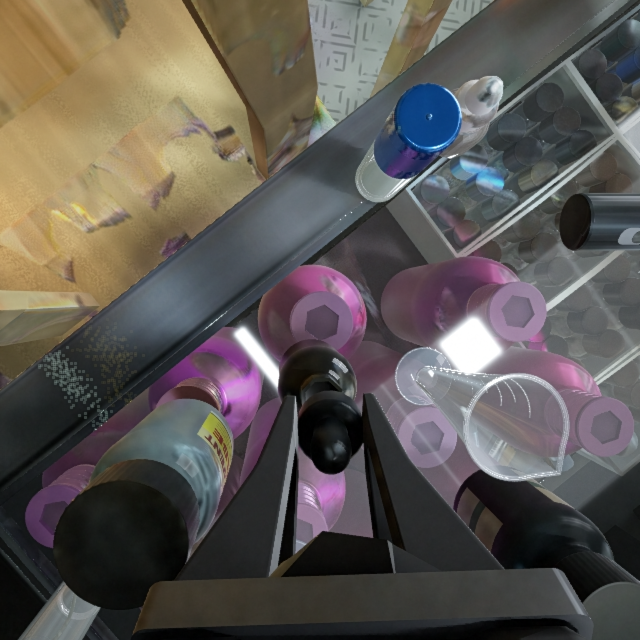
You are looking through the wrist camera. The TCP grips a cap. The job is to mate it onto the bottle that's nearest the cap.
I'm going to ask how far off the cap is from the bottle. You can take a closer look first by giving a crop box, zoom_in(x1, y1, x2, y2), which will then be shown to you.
zoom_in(230, 330, 380, 480)
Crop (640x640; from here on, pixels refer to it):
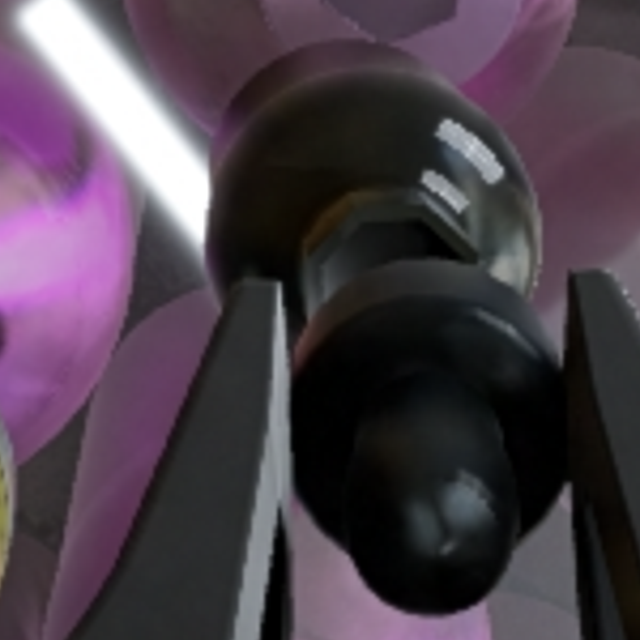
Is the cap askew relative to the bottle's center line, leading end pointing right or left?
right
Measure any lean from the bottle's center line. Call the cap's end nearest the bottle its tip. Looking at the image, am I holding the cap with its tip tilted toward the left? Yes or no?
No
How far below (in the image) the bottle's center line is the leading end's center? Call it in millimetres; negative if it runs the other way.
2.2
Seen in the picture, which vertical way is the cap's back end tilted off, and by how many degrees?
Down, 3.6°
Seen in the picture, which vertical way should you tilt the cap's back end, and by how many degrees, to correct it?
Up, 3.6°
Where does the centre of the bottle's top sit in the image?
x=393, y=290
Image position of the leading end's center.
x=426, y=389
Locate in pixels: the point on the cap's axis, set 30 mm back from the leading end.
x=431, y=529
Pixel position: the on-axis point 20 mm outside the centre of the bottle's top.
x=413, y=338
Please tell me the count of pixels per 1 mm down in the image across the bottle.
10.7
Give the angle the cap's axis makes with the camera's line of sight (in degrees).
17.5°
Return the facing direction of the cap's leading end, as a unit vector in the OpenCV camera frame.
[0.01, -0.11, 0.99]
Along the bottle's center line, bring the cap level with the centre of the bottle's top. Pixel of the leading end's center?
x=396, y=314
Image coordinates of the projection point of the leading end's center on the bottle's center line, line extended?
x=423, y=362
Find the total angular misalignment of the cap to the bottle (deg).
6.1°
